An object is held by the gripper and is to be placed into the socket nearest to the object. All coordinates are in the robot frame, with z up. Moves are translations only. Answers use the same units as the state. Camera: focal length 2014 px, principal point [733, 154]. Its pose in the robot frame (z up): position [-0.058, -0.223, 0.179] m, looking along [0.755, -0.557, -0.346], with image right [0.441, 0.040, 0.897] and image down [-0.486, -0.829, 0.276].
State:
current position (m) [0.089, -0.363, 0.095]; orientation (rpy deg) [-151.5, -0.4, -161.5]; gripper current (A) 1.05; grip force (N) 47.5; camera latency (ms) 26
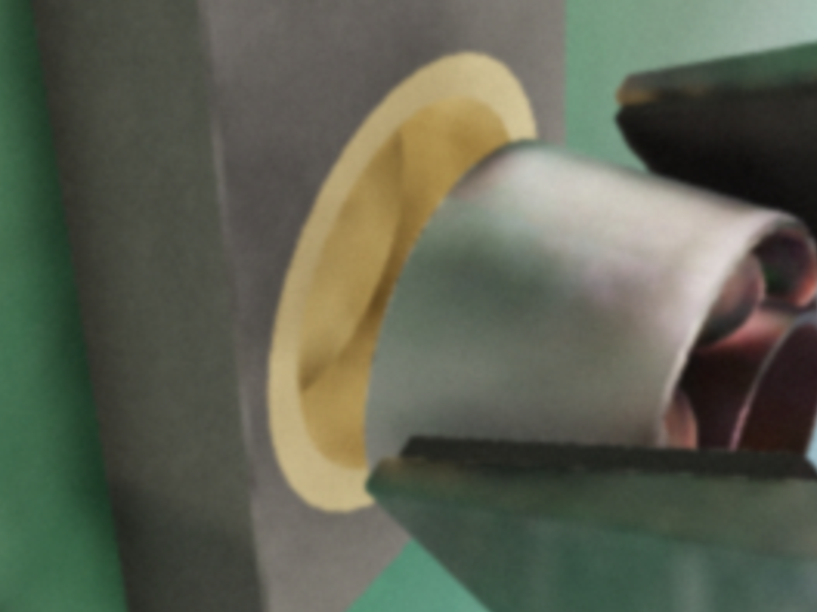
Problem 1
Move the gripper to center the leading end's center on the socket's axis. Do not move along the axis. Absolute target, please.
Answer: [0.098, -0.368, 0.095]
